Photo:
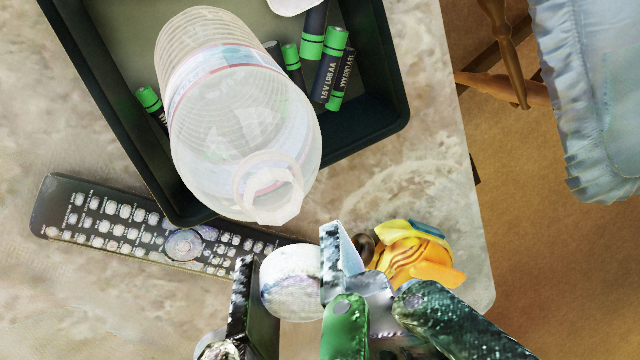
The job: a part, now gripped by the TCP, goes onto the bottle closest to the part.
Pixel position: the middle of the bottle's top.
(276, 201)

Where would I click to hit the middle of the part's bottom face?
(300, 272)

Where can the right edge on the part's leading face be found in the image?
(339, 262)

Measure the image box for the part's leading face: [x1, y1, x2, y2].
[259, 243, 341, 299]

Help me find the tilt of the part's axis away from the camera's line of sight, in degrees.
47°

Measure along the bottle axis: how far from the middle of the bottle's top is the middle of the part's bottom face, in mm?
31 mm

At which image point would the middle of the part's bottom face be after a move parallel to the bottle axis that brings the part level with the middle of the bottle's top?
(277, 222)

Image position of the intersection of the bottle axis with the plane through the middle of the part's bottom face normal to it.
(299, 249)

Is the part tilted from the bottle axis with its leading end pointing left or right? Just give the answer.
Right

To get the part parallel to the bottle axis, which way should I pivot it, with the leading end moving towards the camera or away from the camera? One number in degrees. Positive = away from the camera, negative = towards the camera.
4

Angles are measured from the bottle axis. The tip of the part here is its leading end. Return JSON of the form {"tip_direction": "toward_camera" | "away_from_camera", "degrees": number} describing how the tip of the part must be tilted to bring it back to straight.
{"tip_direction": "away_from_camera", "degrees": 4}

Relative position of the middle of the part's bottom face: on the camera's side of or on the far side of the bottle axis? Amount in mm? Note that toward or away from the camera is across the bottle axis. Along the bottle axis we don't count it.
Far side, 9 mm

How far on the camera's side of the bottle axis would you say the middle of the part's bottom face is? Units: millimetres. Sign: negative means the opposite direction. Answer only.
-9
